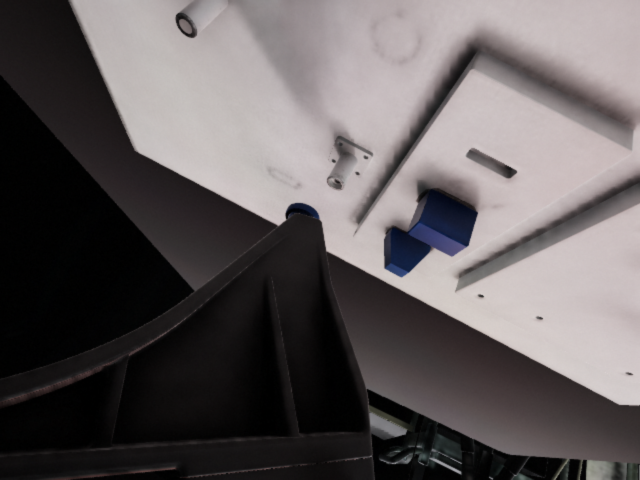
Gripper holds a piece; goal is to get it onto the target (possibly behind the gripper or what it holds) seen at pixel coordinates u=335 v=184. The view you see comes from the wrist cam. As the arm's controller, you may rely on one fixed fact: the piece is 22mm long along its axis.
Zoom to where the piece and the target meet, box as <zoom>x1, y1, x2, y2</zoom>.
<zoom>260, 150, 360, 250</zoom>
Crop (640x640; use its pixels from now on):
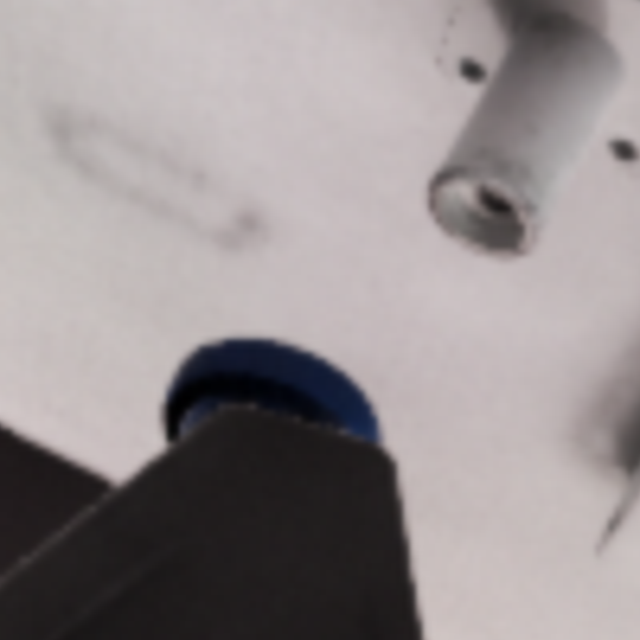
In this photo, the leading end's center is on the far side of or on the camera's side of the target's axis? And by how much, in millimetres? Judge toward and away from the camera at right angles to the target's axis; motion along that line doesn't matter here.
Far side, 6.1 mm
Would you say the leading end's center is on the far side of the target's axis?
Yes
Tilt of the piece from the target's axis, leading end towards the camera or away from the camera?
Away
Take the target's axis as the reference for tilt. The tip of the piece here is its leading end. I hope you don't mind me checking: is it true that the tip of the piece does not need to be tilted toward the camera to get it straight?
No
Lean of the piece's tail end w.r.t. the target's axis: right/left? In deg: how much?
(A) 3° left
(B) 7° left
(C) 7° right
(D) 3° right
C
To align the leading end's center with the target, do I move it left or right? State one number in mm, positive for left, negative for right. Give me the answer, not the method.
-5.4
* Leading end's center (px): (278, 410)
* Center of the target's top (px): (481, 219)
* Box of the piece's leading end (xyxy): [174, 332, 383, 482]
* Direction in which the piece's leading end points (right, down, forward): [0.26, -0.77, 0.58]
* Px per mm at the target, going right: 15.1
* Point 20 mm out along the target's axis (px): (353, 451)
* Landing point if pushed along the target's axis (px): (386, 224)
